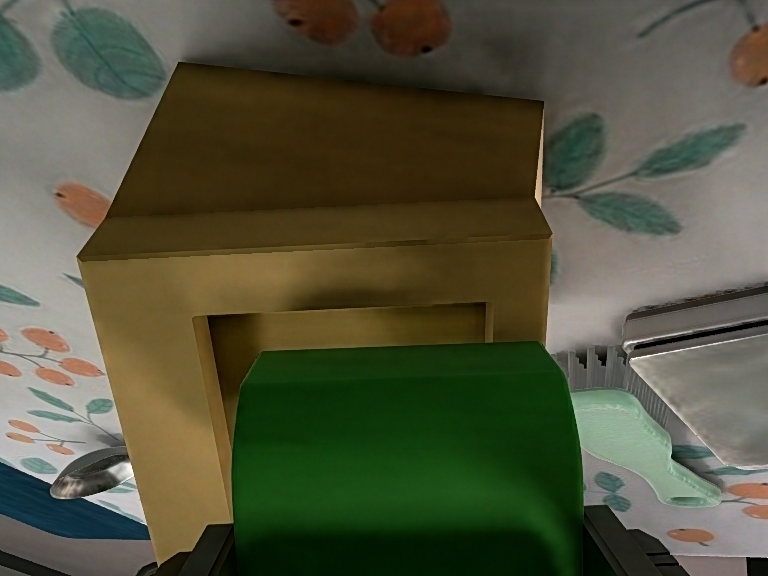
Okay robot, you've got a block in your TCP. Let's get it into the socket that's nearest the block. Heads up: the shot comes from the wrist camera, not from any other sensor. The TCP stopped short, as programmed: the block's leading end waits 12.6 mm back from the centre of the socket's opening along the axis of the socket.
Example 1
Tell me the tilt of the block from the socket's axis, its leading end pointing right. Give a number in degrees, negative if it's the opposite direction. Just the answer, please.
0.8

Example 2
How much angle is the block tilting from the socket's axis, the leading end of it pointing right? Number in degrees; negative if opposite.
0.8

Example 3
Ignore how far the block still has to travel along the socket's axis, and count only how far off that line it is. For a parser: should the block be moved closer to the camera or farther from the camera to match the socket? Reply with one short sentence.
It should be moved closer to the camera.

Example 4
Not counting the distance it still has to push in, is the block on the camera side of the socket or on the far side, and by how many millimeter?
On the far side, 4.4 mm.

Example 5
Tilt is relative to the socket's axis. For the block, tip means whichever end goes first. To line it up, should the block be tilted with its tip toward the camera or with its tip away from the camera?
Tilt it 18.4° with its tip toward the camera.

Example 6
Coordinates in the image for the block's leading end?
(404, 479)

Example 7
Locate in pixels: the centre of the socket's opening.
(352, 429)

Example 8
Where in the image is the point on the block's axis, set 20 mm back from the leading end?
(407, 521)
